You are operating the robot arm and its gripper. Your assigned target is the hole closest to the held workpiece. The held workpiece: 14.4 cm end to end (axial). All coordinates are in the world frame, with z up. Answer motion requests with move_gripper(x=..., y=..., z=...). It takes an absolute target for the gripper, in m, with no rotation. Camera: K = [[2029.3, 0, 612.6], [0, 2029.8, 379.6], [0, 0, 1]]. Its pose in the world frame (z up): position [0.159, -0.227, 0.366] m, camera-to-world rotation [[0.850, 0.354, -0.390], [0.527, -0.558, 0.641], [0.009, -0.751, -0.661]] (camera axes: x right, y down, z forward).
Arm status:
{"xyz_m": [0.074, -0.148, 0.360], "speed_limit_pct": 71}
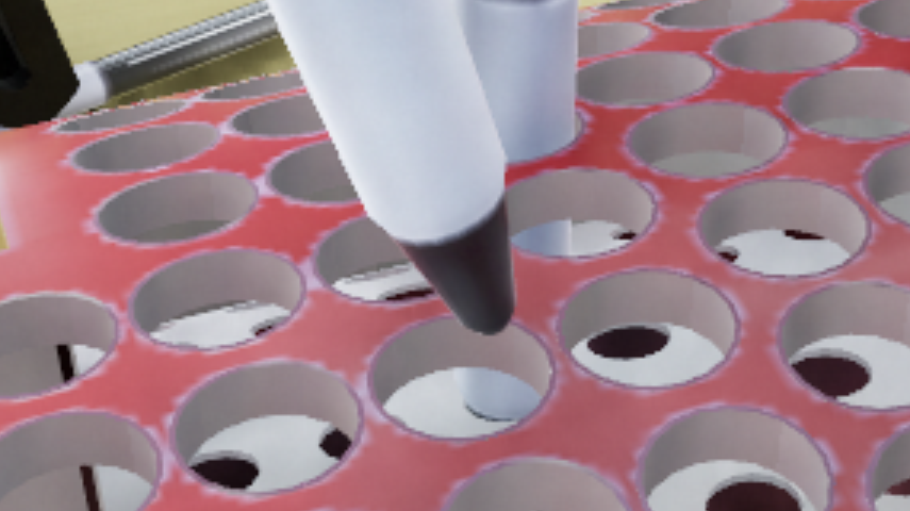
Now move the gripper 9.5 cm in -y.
move_gripper(x=0.074, y=-0.243, z=0.360)
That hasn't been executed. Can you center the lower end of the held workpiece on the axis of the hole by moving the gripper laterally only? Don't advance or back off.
move_gripper(x=0.073, y=-0.151, z=0.360)
